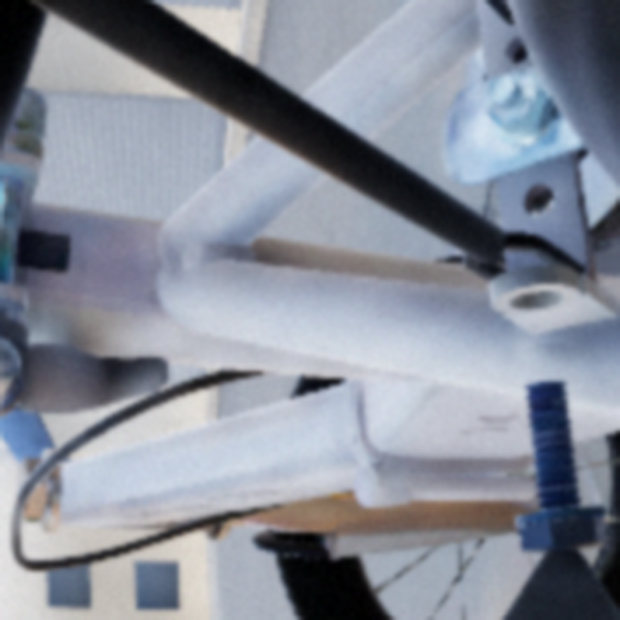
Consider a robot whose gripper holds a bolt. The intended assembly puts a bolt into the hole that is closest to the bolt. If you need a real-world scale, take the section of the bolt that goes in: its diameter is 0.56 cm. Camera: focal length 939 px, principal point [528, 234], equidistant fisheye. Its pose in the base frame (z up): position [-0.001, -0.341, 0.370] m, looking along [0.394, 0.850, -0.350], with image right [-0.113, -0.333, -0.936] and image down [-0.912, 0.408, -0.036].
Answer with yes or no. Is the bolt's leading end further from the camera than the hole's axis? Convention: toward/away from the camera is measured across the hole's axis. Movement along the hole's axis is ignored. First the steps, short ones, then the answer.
Leading end at [545, 385], hole at [536, 300]
Gap along the axis ≈ 11.0 mm
Pushed straight in, it lands at [537, 308]
Its miss has a component of 7.8 px further from the camera
Scale that way ≈ 2.44 px/mm
Offset = 7.8 / 2.44 = 3.2 mm
Answer: Yes
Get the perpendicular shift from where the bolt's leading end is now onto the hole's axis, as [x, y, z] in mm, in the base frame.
[0.0, -3.0, 1.2]
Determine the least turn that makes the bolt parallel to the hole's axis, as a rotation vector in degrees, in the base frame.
[0, 2, 2]
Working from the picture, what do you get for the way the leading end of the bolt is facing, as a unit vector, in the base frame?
[1.00, -0.03, 0.01]
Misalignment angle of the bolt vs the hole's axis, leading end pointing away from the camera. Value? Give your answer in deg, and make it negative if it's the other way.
-2
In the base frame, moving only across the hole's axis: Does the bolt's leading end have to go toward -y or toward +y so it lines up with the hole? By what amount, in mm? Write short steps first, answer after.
Move to the right ≈ 0.0 mm, along [-0.02, -0.37, -0.93]
Move further from the camera ≈ -3.2 mm, along [-0.01, 0.93, -0.37]
y: 0.0 × -0.37 + -3.2 × 0.93 = -3.0 mm
Answer: -y, 3.0 mm
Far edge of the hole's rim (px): [537, 309]
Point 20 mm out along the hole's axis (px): [552, 447]
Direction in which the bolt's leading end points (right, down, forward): [-0.11, -0.92, 0.36]
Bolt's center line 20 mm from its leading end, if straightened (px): [561, 534]
